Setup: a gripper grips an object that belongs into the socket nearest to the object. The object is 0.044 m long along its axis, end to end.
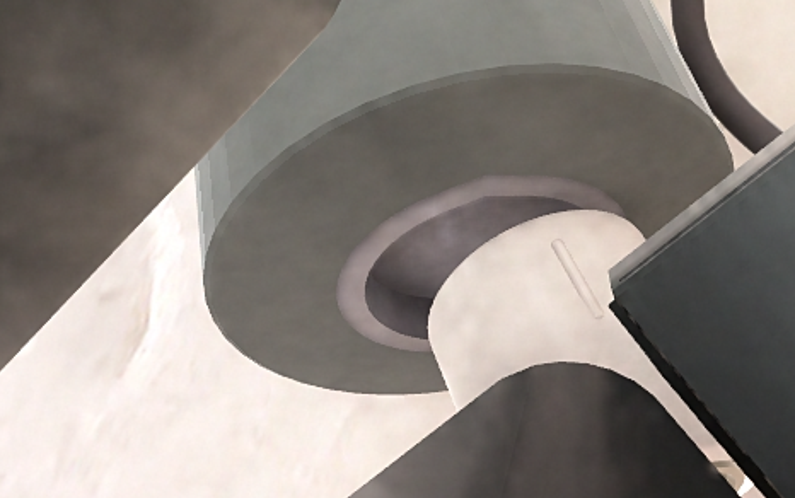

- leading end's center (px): (539, 296)
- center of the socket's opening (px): (488, 277)
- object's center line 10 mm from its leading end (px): (562, 339)
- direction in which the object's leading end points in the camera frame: [-0.39, -0.76, 0.53]
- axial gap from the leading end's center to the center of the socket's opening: 5.6 mm
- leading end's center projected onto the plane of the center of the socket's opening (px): (530, 270)

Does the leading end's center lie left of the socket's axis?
no

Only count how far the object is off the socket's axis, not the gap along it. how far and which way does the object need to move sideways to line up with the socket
7.5 mm left

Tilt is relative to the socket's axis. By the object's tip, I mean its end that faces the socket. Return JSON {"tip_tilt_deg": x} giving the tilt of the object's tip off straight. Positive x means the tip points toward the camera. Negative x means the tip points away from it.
{"tip_tilt_deg": -5.8}

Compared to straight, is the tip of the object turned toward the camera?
No

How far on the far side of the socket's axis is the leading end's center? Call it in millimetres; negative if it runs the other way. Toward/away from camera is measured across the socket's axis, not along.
1.8
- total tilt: 9.7 deg
